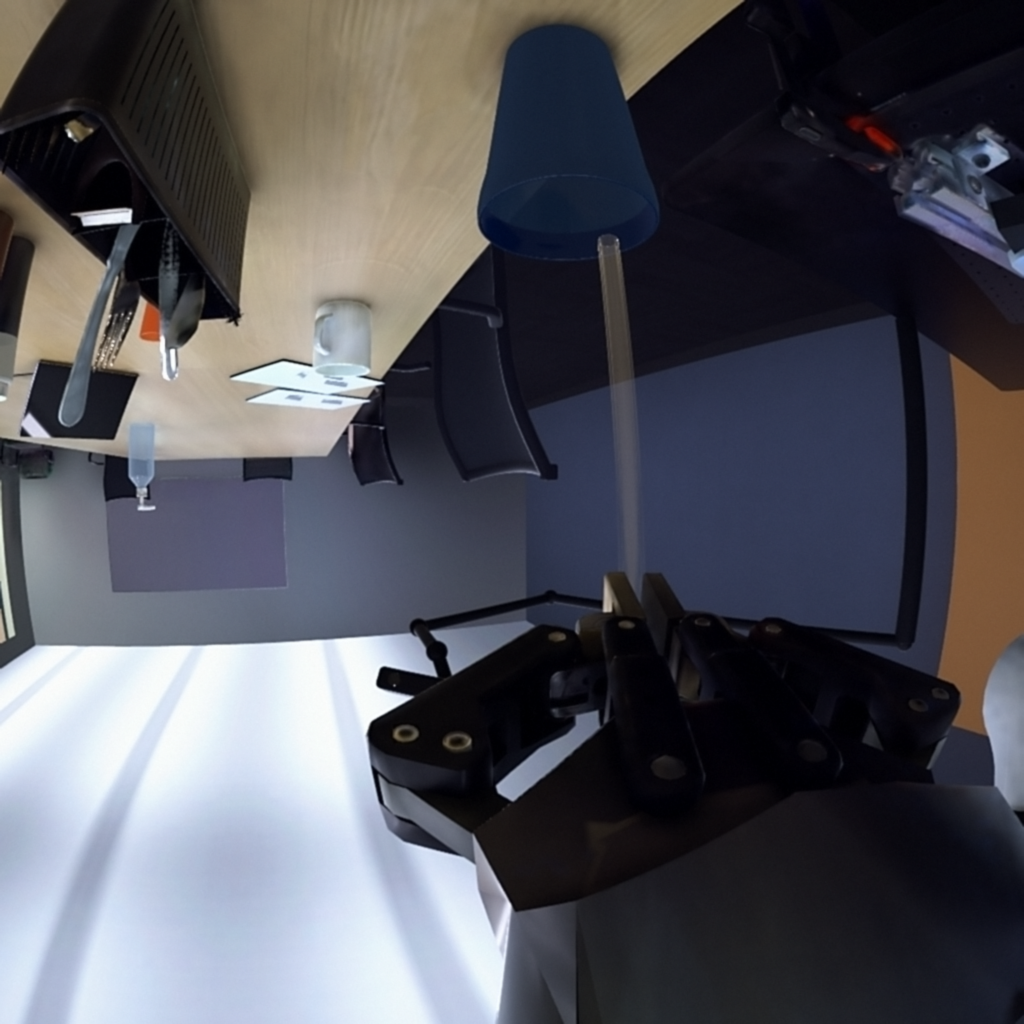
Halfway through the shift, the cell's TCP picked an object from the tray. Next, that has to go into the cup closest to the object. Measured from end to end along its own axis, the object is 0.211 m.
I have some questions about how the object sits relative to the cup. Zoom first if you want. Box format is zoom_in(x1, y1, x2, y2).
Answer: zoom_in(360, 50, 770, 460)
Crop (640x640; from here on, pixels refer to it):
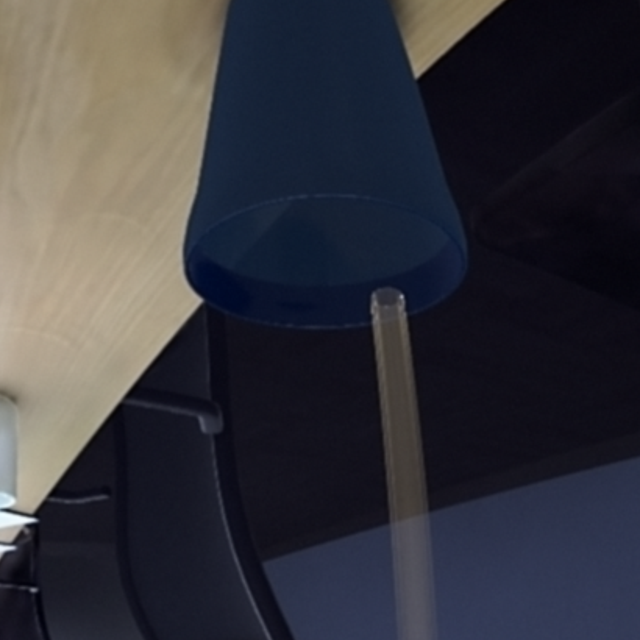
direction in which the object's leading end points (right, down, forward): [0.02, -0.97, 0.23]
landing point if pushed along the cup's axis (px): (384, 267)
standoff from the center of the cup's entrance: 10.8 mm
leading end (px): (386, 297)
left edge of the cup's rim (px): (191, 281)
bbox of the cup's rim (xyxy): [189, 198, 461, 326]
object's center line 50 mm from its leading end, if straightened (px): (395, 456)

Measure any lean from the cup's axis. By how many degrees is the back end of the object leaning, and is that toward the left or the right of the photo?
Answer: 2°, toward the right.

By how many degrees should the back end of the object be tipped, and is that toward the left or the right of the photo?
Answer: 2°, toward the left.
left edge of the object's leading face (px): (370, 298)
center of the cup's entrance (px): (325, 271)
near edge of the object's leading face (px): (386, 287)
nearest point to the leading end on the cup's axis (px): (327, 302)

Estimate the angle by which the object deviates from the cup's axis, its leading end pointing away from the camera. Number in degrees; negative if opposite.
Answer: 17

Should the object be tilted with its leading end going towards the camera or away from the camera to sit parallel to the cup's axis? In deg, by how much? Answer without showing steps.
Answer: towards, 17°

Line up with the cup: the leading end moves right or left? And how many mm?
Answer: left, 17.7 mm

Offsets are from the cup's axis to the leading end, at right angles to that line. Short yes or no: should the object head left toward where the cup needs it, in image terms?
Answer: Yes
